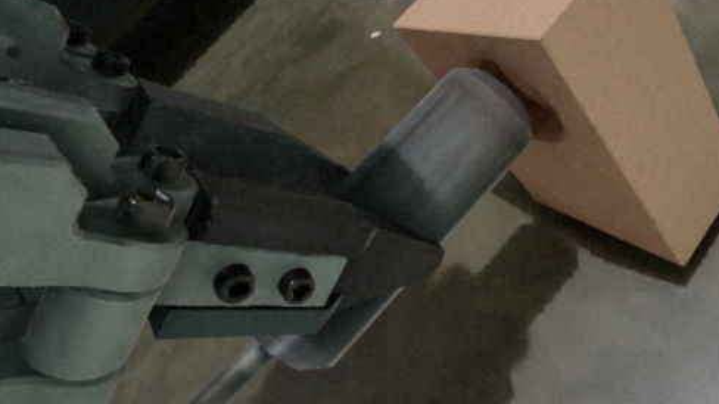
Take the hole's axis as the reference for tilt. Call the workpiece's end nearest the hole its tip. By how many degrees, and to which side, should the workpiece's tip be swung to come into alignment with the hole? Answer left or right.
4 degrees, left

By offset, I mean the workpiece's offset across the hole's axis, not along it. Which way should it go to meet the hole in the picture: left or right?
Right

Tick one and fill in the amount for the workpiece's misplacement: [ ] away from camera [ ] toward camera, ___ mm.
Toward camera, 3.6 mm

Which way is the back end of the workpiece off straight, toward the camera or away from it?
Away from the camera, by 5°.

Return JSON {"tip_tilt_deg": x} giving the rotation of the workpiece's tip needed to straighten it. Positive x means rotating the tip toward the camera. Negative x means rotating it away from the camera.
{"tip_tilt_deg": -5}
